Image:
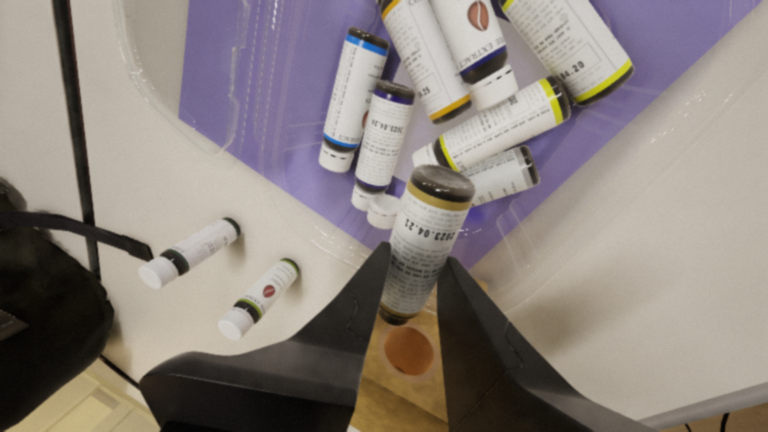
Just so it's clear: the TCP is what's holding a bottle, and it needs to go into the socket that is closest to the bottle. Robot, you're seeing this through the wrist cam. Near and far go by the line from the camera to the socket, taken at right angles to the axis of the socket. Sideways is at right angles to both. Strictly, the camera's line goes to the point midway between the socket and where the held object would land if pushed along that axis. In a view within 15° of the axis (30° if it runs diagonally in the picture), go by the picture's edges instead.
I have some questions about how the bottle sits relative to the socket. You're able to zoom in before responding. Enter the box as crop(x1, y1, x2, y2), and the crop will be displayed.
crop(170, 82, 520, 432)
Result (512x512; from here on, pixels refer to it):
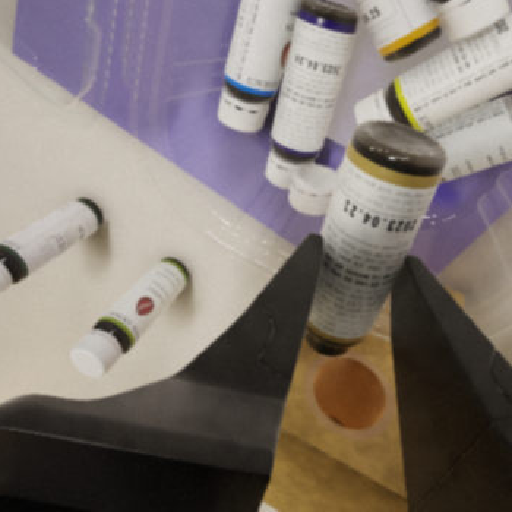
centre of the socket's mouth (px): (349, 390)
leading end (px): (328, 335)
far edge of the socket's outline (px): (360, 362)
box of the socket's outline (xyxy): [313, 357, 385, 429]
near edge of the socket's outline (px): (337, 424)
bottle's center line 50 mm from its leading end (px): (376, 207)
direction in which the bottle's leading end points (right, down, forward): [-0.23, 0.84, 0.50]
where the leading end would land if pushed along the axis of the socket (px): (310, 381)

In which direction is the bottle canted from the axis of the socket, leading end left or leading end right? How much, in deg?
left, 0.4°

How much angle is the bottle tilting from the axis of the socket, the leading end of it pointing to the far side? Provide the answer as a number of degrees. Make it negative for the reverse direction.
-1.0

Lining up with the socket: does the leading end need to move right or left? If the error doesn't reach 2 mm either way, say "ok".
right

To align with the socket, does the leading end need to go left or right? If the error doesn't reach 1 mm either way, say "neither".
right
